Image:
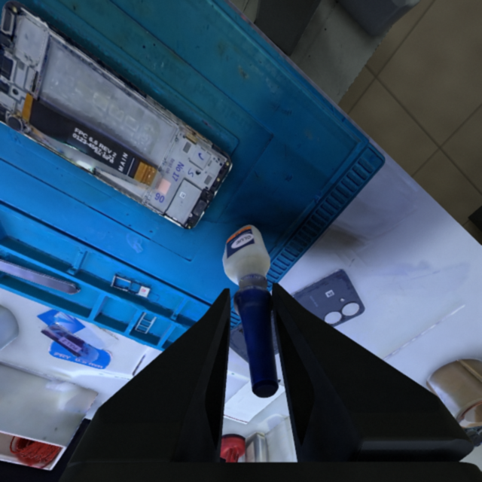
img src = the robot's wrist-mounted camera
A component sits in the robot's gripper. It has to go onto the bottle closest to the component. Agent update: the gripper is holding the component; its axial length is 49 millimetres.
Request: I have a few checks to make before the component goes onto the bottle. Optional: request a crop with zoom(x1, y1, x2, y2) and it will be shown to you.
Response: zoom(150, 240, 360, 450)
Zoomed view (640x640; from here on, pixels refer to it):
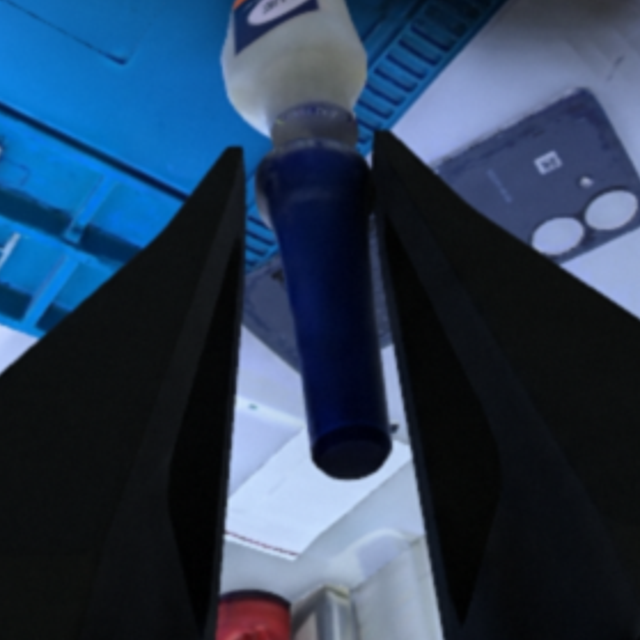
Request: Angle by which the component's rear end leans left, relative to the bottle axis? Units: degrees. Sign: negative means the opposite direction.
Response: -1
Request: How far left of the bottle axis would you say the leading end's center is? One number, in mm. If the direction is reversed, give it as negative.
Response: 1.5
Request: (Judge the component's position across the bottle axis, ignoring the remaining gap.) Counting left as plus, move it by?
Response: -1.5 mm
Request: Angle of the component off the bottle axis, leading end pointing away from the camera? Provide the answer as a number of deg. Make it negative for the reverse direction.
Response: 0
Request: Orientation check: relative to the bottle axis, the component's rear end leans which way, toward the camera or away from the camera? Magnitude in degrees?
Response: 0°
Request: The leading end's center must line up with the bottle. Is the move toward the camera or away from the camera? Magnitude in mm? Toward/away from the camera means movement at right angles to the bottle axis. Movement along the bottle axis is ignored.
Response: toward, 4.6 mm
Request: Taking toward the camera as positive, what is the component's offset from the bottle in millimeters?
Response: -4.6 mm
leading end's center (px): (312, 179)
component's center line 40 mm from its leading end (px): (345, 389)
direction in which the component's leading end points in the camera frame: [-0.05, -0.40, 0.91]
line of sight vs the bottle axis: 37°
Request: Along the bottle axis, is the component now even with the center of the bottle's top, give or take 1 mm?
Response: no
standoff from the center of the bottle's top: 7.2 mm
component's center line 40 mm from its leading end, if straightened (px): (339, 388)
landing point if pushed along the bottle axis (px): (309, 156)
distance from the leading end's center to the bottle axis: 4.9 mm
